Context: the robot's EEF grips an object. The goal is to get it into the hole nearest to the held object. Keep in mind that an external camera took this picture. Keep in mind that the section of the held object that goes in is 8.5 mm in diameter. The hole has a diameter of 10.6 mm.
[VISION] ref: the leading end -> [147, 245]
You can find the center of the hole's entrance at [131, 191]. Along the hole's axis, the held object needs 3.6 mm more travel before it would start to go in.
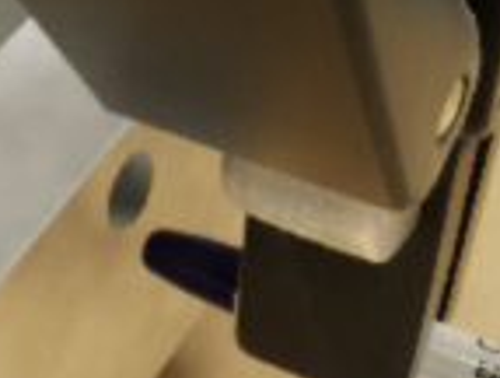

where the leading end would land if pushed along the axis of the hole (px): [123, 236]
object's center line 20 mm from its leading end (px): [285, 300]
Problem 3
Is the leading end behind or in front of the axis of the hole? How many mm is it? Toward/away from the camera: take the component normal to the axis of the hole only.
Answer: 3 mm behind
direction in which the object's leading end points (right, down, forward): [-0.88, -0.37, 0.28]
